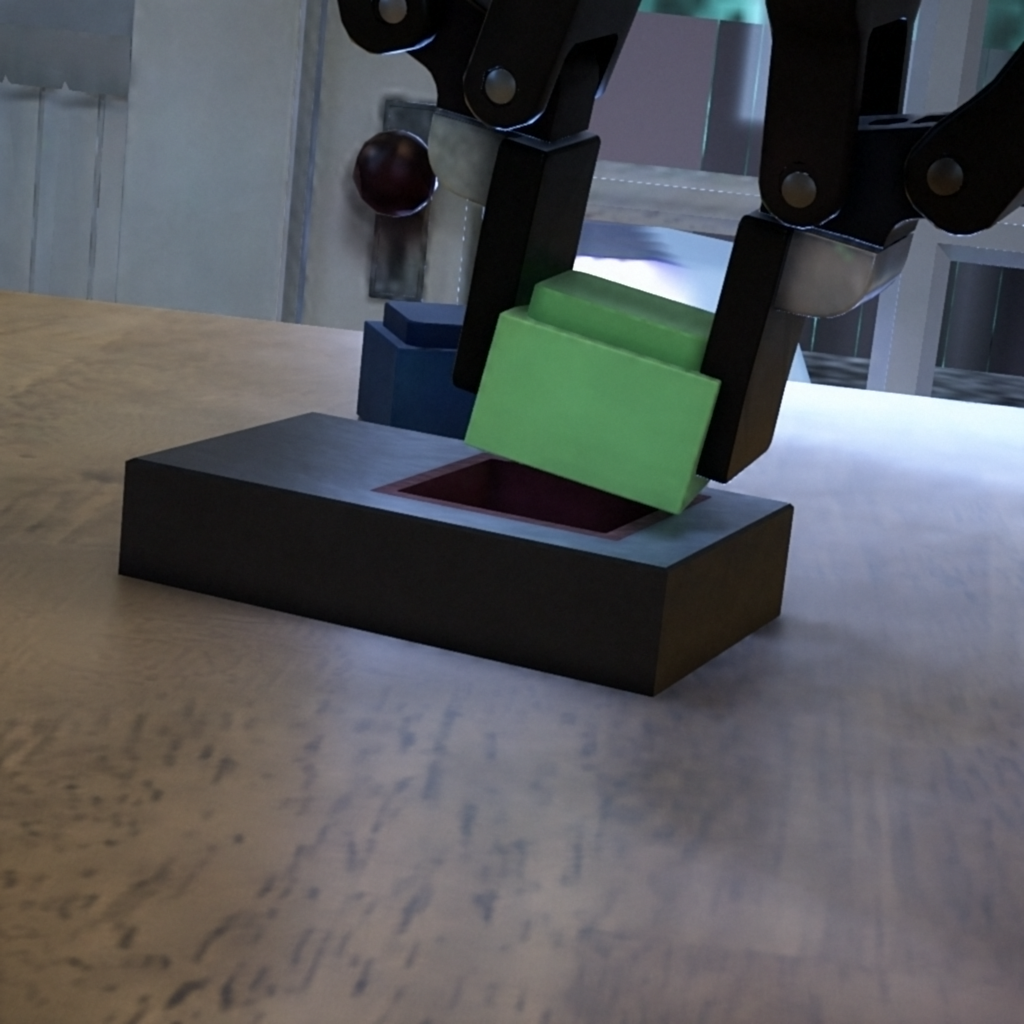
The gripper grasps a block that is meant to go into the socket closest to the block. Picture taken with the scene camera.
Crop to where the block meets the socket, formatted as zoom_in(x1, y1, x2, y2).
zoom_in(290, 150, 910, 770)
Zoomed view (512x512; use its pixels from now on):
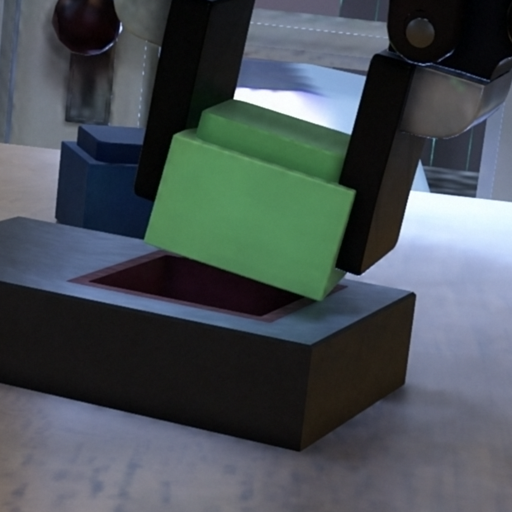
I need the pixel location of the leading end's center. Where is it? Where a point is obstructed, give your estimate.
(250, 257)
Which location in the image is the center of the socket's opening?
(211, 283)
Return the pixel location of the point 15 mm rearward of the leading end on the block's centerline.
(274, 175)
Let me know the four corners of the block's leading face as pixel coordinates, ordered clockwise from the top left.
(142, 243), (186, 216), (350, 270), (321, 302)
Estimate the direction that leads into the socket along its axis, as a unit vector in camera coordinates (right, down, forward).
[-0.10, 0.97, 0.22]
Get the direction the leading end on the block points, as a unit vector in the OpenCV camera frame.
[-0.27, 0.93, 0.24]
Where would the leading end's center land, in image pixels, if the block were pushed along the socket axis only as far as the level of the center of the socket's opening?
(246, 289)
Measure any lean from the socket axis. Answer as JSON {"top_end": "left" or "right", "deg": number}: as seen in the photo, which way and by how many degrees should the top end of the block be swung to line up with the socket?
{"top_end": "left", "deg": 10}
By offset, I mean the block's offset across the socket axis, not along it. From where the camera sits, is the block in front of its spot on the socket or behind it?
in front
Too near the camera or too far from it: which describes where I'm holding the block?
Too near the camera.
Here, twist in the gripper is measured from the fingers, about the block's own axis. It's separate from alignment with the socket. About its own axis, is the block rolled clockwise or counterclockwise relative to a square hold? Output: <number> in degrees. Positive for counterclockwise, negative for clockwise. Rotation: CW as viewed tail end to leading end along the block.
9
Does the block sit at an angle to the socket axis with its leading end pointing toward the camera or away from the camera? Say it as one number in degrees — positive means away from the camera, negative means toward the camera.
1
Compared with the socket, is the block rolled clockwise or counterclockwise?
Counterclockwise
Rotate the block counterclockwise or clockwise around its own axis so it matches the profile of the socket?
Clockwise
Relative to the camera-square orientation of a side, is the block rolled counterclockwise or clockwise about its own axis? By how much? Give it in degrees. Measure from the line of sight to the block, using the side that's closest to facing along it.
9 degrees clockwise
